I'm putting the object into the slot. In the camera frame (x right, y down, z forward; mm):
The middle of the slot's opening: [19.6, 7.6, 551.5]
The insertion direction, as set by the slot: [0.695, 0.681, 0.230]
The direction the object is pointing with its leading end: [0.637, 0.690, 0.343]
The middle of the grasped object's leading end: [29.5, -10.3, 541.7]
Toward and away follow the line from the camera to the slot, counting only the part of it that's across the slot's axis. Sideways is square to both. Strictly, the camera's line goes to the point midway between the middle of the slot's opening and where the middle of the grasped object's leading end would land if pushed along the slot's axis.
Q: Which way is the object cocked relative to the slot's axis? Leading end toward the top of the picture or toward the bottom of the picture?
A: Down
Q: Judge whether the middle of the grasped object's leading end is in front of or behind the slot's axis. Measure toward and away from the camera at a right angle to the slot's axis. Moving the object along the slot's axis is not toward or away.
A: In front
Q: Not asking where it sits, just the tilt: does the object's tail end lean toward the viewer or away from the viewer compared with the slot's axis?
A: Toward
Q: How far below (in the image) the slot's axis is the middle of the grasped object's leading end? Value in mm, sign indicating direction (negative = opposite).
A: -20
